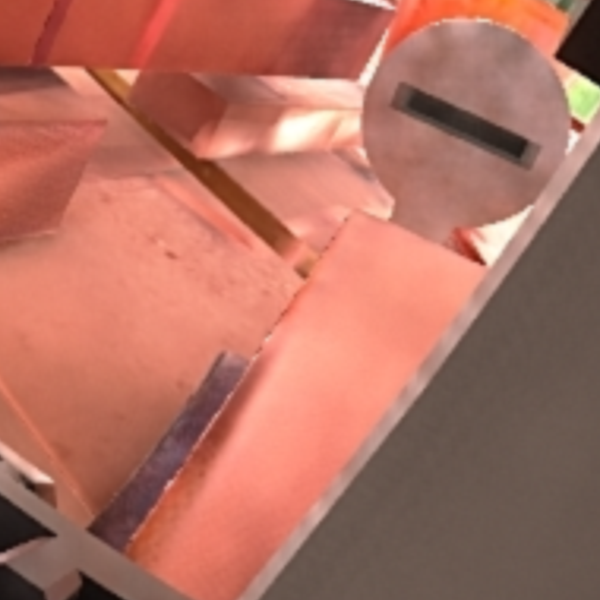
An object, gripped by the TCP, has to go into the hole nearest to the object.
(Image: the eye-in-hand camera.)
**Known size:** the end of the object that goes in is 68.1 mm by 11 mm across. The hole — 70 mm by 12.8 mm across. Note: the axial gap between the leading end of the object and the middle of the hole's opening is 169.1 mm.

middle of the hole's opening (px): (465, 126)
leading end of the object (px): (444, 264)
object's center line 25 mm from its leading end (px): (436, 296)
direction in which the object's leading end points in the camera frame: [0.21, -0.26, 0.94]
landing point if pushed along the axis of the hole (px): (459, 157)
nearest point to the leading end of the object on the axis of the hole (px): (455, 214)
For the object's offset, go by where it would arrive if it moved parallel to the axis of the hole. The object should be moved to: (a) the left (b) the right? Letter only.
b
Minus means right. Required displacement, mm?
-3 mm
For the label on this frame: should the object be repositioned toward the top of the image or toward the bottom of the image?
Top
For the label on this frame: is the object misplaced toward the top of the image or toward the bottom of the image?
Bottom
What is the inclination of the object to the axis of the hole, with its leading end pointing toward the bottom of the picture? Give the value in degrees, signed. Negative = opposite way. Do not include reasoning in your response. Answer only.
-3
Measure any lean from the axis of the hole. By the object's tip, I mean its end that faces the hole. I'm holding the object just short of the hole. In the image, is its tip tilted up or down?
Up
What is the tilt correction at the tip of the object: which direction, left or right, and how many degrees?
Left, 3°
